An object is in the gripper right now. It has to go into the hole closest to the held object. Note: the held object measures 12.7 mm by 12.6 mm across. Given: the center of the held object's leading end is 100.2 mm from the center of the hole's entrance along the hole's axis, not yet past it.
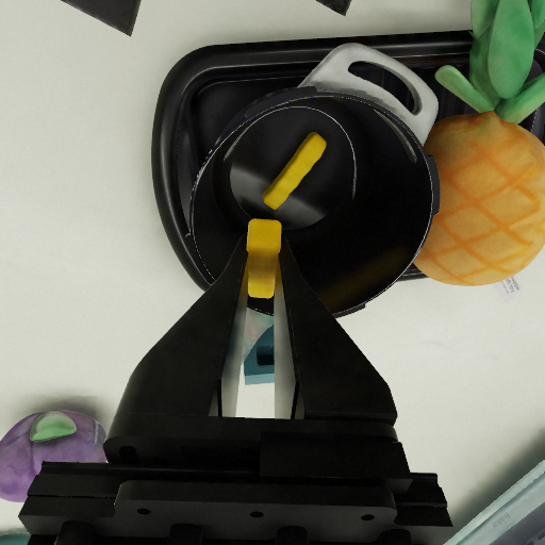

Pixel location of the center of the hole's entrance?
(266, 355)
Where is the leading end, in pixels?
(260, 287)
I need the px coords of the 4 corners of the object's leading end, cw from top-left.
(250, 275), (272, 277), (271, 299), (248, 298)
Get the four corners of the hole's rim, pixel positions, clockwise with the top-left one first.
(255, 346), (275, 345), (277, 364), (257, 366)
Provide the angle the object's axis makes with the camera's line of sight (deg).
21°
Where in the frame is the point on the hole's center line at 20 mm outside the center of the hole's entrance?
(267, 348)
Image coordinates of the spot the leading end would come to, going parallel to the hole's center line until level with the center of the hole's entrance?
(257, 344)
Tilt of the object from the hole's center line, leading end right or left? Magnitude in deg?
0°
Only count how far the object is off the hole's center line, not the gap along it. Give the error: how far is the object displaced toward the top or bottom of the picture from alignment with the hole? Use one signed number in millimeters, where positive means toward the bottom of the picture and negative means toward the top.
-7.7 mm
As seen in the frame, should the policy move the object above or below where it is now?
Below
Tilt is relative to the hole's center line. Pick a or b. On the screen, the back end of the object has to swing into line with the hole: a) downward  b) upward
b
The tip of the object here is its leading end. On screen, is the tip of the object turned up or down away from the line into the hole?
up
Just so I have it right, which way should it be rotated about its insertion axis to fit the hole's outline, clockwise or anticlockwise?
Anticlockwise
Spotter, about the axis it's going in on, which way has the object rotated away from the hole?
Clockwise
